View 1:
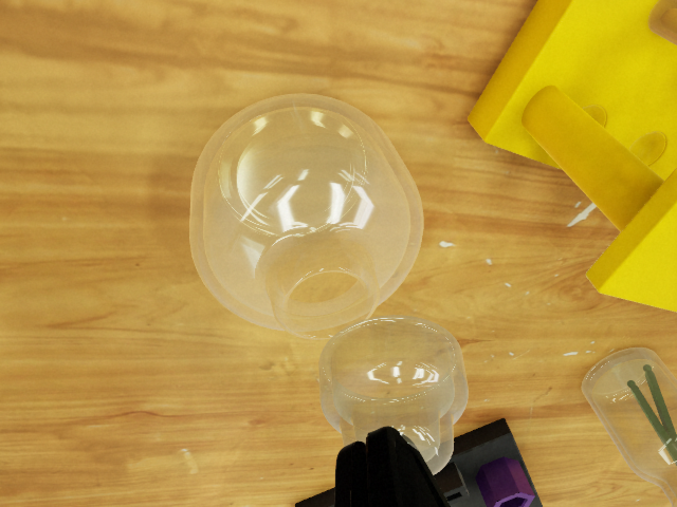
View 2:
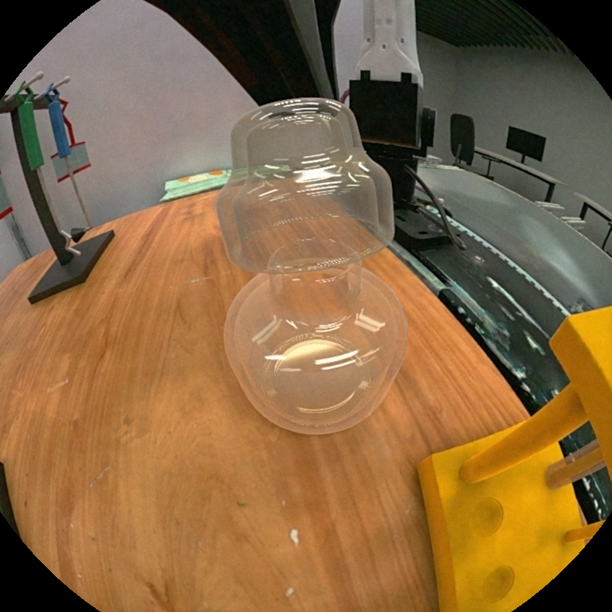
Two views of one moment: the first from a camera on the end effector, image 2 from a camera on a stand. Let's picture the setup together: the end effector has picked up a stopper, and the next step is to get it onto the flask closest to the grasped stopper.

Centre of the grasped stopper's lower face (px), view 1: (390, 361)
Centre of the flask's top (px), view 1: (328, 306)
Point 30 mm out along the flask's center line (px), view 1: (351, 392)
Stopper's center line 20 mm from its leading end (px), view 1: (396, 425)
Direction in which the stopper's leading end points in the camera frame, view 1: [-0.01, -0.66, 0.75]
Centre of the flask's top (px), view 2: (314, 256)
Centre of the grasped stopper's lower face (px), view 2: (309, 237)
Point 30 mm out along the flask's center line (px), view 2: (312, 163)
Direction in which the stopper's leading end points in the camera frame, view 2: [0.14, 0.82, 0.55]
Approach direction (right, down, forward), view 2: [0.04, 0.74, 0.67]
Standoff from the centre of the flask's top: 15.4 mm
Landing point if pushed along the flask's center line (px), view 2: (311, 288)
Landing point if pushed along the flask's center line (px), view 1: (376, 320)
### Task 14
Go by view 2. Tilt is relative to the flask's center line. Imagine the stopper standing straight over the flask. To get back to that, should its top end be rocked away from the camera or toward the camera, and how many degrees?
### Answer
Toward the camera, 9 degrees.
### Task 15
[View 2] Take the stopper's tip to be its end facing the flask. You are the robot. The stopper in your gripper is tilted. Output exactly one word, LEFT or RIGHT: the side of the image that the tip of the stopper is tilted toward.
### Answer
RIGHT
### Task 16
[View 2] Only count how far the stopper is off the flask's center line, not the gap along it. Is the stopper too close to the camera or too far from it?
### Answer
Too close
